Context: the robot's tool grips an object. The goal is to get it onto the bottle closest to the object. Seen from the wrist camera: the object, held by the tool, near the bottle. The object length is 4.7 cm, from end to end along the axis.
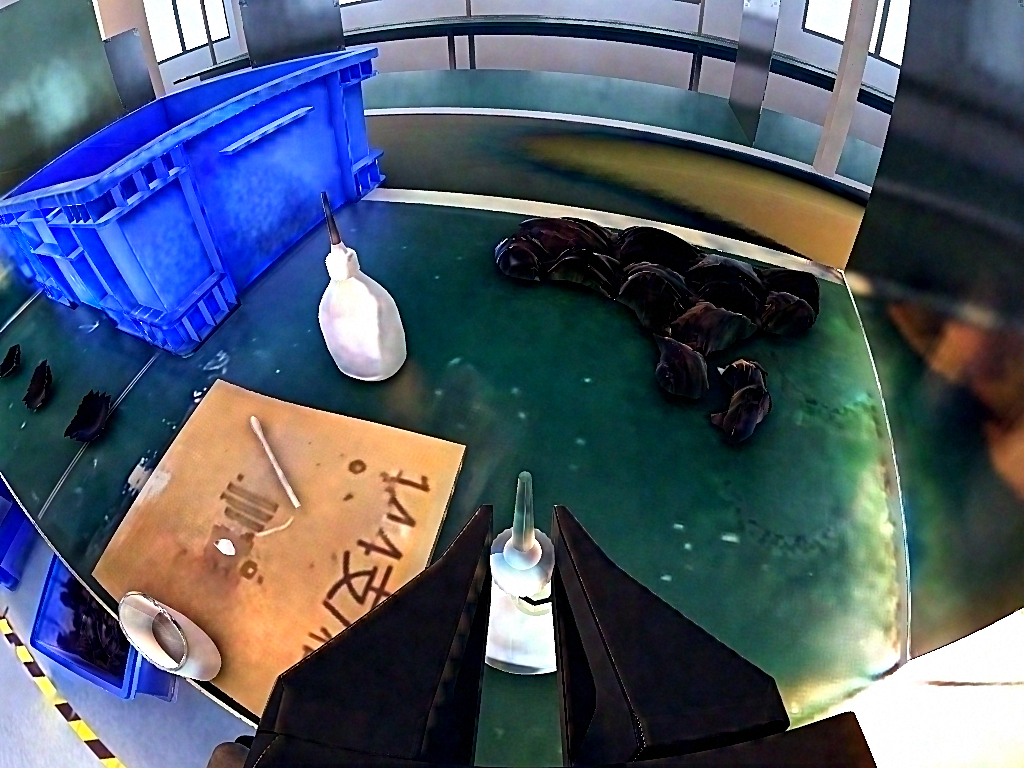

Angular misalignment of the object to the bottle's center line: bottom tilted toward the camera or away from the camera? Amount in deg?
Toward, 2 degrees
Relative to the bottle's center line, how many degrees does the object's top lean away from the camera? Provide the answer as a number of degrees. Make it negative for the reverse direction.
2
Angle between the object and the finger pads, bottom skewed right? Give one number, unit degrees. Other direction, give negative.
1
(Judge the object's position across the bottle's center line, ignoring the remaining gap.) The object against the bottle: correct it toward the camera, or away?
toward the camera
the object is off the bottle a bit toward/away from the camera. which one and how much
away, 3.1 mm
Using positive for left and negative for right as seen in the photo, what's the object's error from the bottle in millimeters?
+4.3 mm
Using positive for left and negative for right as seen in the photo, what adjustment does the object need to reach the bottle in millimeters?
-4.3 mm
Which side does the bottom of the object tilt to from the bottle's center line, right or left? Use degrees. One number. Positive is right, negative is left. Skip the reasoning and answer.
0
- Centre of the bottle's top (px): (537, 583)
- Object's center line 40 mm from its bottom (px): (524, 495)
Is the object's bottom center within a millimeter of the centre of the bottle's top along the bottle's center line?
No
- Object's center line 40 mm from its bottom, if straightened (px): (522, 500)
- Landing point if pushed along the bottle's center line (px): (521, 571)
